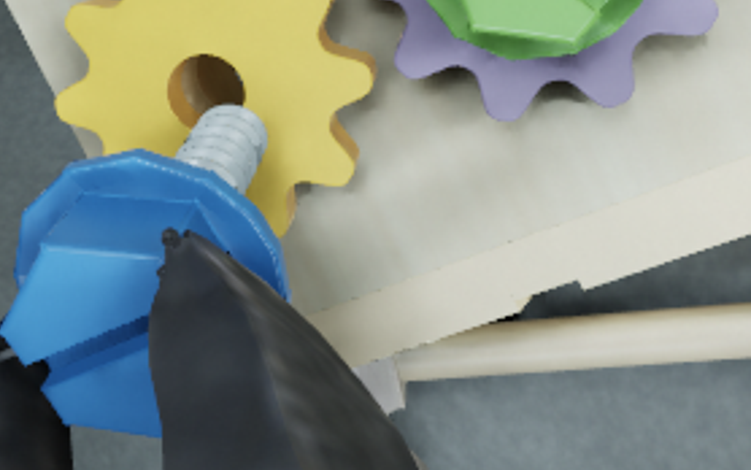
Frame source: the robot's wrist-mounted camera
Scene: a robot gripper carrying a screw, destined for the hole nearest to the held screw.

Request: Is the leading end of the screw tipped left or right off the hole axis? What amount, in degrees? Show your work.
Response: Leading end at (237, 134)
50 mm back along its center line: (139, 308)
If it were straight, that would be at (139, 253)
The difference has a component of 2.0 px left
At about 8.5 px/mm, that's 2.0 / 8.5 = 0.2 mm
Its tail end leans asin(0.2 / 50) = 0° that way
So: 0°

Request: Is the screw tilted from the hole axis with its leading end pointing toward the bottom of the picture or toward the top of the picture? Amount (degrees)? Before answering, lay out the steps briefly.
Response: Leading end at (237, 134)
50 mm back along its center line: (139, 308)
If it were straight, that would be at (139, 253)
The difference has a component of 57.5 px toward the bottom of the picture
At about 8.26 px/mm, that's 57.5 / 8.26 = 7.0 mm
Its tail end leans asin(7.0 / 50) = 8° that way, so its leading end points toward the top of the picture
So: up, 8°

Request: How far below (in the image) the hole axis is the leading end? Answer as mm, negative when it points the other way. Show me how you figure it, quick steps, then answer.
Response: Leading end at (237, 134), hole at (205, 94)
Gap along the axis ≈ 3.1 mm
Pushed straight in, it lands at (241, 129)
Its miss has a component of 32.8 px toward the bottom of the picture
Scale that way ≈ 5.86 px/mm
Offset = 32.8 / 5.86 = 5.6 mm
So: 5.6

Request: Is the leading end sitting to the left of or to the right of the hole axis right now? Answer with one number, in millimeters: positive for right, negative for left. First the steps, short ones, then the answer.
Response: Leading end at (237, 134), hole at (205, 94)
Gap along the axis ≈ 3.1 mm
Pushed straight in, it lands at (241, 129)
Its miss has a component of 36.4 px right
Scale that way ≈ 5.9 px/mm
Offset = 36.4 / 5.9 = 6.2 mm
So: 6.2

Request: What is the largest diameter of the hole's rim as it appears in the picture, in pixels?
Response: 81 px

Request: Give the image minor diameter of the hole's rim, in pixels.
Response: 75 px

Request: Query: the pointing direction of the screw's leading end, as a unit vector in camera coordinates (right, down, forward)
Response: [0.26, -0.34, 0.90]

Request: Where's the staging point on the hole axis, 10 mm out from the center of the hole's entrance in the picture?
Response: (189, 108)

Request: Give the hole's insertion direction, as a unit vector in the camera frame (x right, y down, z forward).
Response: [0.26, -0.21, 0.94]
